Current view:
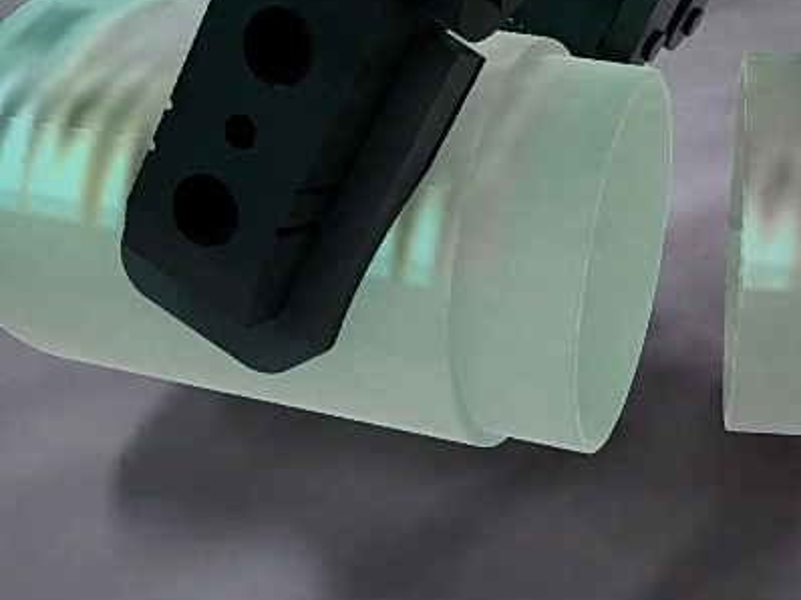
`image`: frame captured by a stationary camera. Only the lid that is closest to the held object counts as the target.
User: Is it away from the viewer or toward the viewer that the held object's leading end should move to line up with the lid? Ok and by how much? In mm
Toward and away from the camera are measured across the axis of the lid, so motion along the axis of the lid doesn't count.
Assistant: Hard to tell from this view: somewhere between 11.0 mm toward and 18.0 mm away. A closer look or another angle would help.
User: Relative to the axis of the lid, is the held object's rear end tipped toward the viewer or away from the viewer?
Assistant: away
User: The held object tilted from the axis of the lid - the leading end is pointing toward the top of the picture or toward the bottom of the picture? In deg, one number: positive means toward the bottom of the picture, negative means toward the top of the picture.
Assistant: 7
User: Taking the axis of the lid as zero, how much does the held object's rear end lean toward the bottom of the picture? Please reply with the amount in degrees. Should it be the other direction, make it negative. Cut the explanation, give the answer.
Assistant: -7
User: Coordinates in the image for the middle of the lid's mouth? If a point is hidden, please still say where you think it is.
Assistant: (733, 243)
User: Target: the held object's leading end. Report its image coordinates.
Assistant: (630, 264)
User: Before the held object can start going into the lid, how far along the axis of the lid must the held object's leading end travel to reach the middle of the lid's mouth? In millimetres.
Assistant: 12.8 mm
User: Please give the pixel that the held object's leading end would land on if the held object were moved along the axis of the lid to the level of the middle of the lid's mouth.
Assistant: (735, 268)
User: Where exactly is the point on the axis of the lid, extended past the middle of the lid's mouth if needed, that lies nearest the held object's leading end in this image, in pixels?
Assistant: (638, 239)
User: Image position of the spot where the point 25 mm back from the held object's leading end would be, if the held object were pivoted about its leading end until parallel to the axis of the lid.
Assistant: (427, 255)
